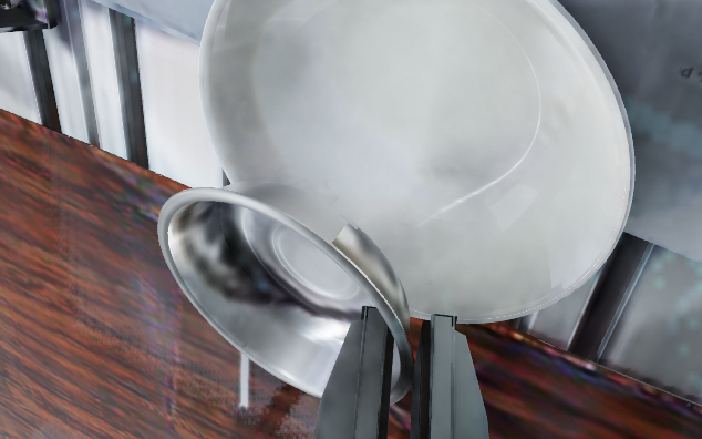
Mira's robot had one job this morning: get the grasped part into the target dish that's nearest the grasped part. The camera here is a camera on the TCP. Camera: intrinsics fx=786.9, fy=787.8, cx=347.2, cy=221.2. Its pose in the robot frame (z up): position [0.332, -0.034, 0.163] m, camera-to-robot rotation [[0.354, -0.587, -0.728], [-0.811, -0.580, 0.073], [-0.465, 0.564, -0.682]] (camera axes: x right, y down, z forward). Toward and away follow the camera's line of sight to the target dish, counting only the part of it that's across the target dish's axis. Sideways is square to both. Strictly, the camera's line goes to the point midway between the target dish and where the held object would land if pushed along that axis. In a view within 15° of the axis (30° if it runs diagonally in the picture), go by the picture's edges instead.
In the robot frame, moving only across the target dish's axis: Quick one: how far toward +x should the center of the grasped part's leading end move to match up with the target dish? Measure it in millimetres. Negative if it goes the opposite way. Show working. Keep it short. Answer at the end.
Move to the right ≈ -2.8 mm, along [-0.11, -0.99, 0.00]
Move further from the camera ≈ -23.9 mm, along [-0.99, 0.11, 0.00]
x: -2.8 × -0.11 + -23.9 × -0.99 = 24.0 mm
=> 24.0
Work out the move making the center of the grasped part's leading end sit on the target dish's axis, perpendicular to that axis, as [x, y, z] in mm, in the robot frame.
[24.1, 0.1, 0.0]
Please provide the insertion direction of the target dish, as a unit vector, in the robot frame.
[0.00, 0.00, -1.00]
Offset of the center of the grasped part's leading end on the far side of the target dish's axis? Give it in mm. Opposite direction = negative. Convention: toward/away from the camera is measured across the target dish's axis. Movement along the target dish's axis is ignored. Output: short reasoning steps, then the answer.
Leading end at [316, 259], target dish at [390, 151]
Gap along the axis ≈ 16.8 mm
Pushed straight in, it lands at [351, 217]
Its miss has a component of 75.8 px further from the camera
Scale that way ≈ 3.17 px/mm
Offset = 75.8 / 3.17 = 23.9 mm
=> 23.9
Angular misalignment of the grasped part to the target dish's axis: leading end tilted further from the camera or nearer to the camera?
nearer
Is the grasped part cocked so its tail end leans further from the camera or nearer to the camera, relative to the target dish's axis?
further
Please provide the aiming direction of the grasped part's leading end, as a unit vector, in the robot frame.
[0.16, 0.00, -0.99]
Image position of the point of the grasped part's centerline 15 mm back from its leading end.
[278, 307]
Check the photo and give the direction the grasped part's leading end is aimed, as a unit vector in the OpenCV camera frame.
[0.52, -0.65, 0.56]
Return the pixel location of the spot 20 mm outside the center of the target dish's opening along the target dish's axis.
[347, 202]
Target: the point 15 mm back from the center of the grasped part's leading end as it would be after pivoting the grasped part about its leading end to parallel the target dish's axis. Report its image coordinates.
[281, 302]
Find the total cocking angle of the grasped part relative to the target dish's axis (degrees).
9°
